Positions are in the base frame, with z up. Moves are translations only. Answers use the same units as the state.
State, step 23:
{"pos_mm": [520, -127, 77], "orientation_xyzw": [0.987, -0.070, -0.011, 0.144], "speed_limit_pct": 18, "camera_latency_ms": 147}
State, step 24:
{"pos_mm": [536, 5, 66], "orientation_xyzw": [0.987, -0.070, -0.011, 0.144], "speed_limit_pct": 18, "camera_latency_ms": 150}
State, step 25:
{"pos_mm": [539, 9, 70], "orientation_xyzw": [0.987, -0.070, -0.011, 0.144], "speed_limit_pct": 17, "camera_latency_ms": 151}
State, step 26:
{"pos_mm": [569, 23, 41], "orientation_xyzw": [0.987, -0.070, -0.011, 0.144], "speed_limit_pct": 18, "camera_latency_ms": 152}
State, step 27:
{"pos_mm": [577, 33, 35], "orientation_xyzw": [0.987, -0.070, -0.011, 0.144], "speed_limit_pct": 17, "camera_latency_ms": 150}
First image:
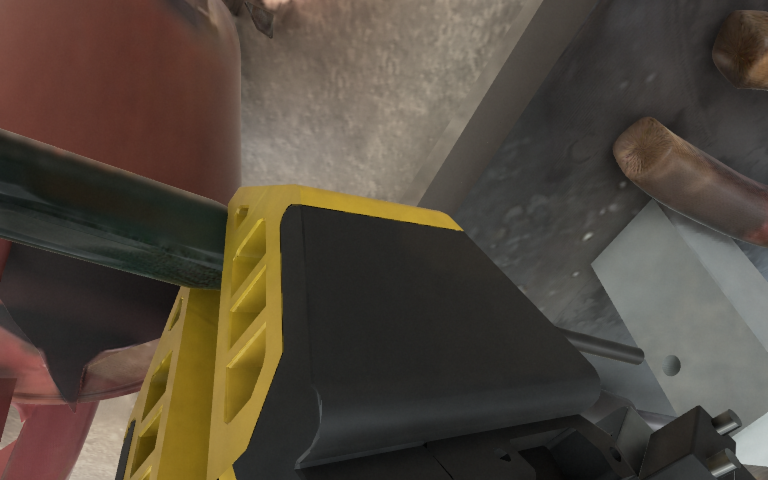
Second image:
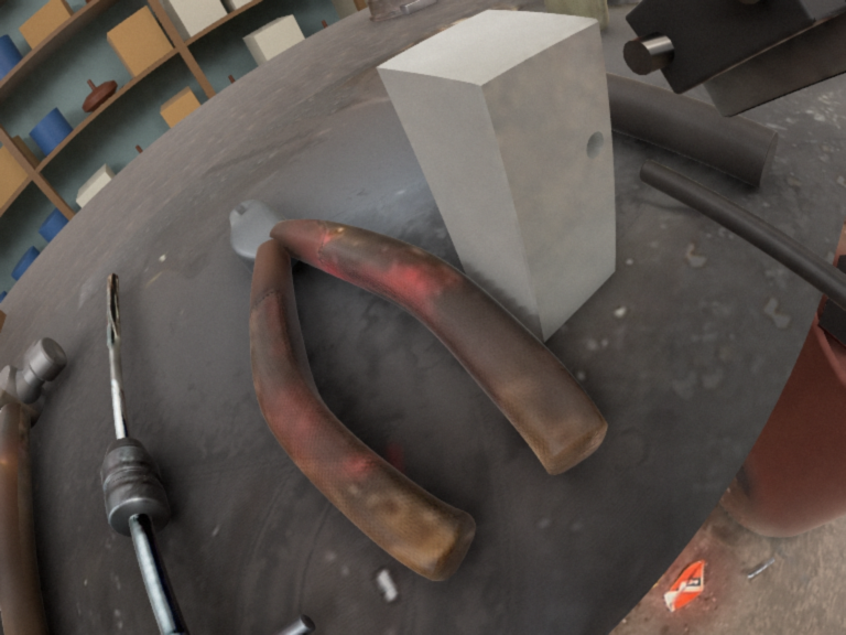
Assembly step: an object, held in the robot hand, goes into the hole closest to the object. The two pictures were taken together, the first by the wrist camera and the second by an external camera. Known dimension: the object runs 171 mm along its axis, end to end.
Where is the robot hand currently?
[577, 33, 35]
